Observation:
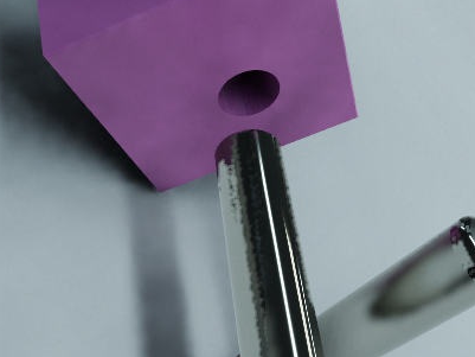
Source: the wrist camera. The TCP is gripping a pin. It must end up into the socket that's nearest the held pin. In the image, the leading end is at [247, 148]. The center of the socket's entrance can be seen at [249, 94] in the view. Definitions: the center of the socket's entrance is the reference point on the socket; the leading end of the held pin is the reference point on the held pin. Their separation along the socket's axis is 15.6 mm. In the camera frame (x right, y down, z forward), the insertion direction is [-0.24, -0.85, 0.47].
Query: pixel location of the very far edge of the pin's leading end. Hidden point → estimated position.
[253, 167]

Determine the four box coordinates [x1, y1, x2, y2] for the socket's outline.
[218, 70, 279, 116]

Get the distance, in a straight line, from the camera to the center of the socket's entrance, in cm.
11.6 cm

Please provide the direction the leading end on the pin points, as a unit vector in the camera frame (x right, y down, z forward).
[-0.13, -0.85, 0.51]

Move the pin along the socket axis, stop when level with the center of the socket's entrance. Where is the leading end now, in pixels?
[227, 83]

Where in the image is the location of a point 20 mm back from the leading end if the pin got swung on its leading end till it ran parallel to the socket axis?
[277, 246]

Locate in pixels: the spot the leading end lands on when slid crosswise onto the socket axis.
[269, 157]

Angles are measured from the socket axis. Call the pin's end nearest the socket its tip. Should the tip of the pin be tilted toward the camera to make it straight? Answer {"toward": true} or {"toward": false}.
{"toward": true}

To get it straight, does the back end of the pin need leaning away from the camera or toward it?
Away from the camera

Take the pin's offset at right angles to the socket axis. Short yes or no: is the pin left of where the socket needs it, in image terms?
Yes

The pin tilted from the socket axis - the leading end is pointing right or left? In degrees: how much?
6 deg right

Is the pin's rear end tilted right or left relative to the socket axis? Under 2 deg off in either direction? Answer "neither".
Left

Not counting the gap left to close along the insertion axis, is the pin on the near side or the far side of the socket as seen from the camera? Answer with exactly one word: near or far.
near

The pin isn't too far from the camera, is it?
No, it isn't.
